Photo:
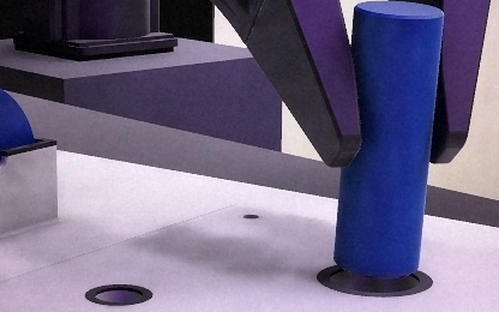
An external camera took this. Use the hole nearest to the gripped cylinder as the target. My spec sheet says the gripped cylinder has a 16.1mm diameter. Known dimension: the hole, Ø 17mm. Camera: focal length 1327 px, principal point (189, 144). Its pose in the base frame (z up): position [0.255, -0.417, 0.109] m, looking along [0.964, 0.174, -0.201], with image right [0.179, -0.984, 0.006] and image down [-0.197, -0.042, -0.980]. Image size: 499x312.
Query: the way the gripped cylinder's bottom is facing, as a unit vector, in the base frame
[0.07, 0.05, -1.00]
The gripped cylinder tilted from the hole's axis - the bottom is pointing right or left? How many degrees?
left, 3°
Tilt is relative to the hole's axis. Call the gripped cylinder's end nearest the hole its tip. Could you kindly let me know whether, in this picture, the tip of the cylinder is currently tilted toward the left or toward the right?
The tip is tilted toward the left.
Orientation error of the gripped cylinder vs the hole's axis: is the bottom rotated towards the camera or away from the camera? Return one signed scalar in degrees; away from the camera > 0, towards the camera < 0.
4
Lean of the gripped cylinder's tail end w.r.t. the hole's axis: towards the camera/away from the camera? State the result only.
towards
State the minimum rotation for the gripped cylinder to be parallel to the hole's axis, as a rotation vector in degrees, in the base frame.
[-3, 4, 0]
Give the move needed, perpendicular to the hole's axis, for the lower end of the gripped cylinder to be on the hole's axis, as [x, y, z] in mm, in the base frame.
[0.4, 0.2, 0.0]
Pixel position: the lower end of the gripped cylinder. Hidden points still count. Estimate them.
(375, 264)
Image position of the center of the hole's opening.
(374, 278)
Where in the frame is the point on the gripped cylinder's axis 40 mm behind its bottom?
(394, 57)
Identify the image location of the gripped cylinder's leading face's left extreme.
(333, 260)
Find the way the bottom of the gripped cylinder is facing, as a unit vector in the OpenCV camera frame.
[-0.05, 0.96, 0.27]
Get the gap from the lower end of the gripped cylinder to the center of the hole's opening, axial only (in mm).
3.1 mm
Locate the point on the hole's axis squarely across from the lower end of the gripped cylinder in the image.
(374, 263)
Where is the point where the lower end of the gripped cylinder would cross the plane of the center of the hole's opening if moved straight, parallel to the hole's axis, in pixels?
(375, 279)
